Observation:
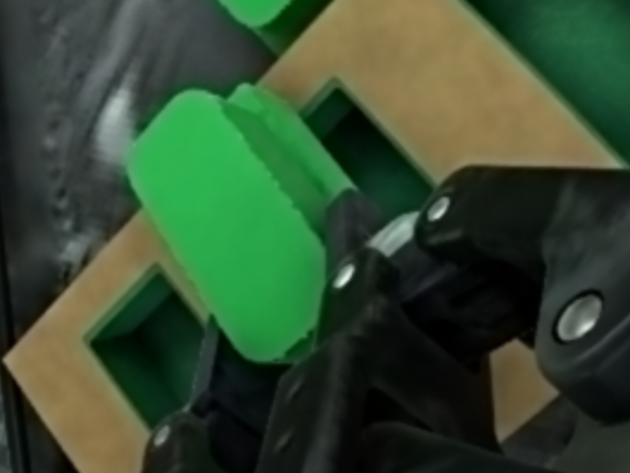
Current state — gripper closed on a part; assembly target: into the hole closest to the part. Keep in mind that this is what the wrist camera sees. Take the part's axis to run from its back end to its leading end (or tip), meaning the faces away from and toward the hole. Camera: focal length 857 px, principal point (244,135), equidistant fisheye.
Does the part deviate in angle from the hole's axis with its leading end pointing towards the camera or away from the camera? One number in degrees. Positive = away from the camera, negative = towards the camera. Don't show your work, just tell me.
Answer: -7

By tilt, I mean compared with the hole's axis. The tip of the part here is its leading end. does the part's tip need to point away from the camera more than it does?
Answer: yes

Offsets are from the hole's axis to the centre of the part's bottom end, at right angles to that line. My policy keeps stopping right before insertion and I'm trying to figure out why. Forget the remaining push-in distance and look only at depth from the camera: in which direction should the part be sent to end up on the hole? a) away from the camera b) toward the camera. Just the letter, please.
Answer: b

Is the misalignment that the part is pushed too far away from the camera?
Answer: Yes

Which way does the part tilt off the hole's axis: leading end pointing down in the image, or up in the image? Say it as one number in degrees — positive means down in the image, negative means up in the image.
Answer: 9

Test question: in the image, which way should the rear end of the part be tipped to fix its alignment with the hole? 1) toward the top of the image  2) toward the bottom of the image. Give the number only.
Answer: 2
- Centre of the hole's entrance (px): (378,228)
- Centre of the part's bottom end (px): (312,237)
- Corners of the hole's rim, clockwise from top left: (338,85), (519,283), (416,374), (249,177)
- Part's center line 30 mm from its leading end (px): (239,223)
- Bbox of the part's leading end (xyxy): [201, 97, 443, 387]
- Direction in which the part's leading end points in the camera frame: [0.55, 0.19, 0.81]
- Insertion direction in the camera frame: [0.44, 0.07, 0.90]
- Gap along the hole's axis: 10 mm
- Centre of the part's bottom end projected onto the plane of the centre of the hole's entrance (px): (327,235)
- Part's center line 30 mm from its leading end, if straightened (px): (257,243)
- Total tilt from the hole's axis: 11°
